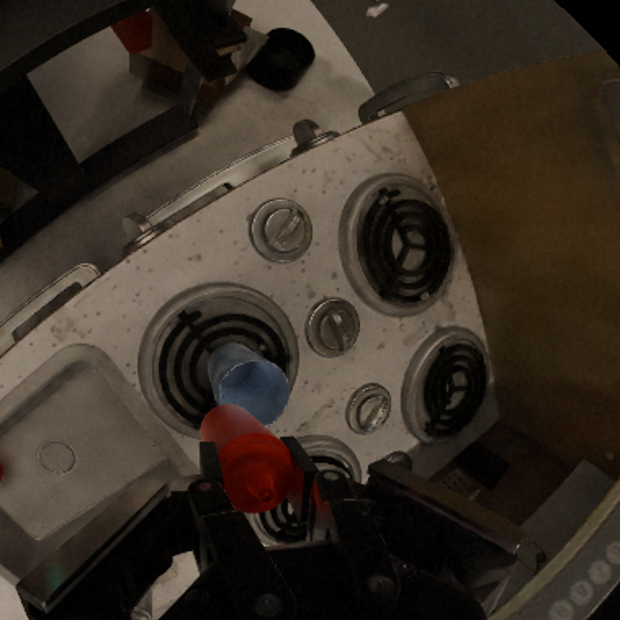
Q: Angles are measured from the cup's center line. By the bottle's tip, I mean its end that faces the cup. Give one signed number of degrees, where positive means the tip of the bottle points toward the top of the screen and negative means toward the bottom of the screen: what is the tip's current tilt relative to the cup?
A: -13.1

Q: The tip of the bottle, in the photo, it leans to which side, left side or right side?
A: right

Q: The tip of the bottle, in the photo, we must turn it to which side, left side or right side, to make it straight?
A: left

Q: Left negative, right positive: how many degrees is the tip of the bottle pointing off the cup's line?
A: 6.0°

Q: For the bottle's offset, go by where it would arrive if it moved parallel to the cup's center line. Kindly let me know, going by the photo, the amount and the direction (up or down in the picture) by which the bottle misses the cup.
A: Down, 15.6 mm

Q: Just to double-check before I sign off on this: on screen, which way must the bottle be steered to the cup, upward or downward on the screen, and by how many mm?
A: Upward, 15.6 mm

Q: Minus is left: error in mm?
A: -19.9 mm

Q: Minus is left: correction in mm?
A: 19.9 mm

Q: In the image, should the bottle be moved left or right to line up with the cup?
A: Right
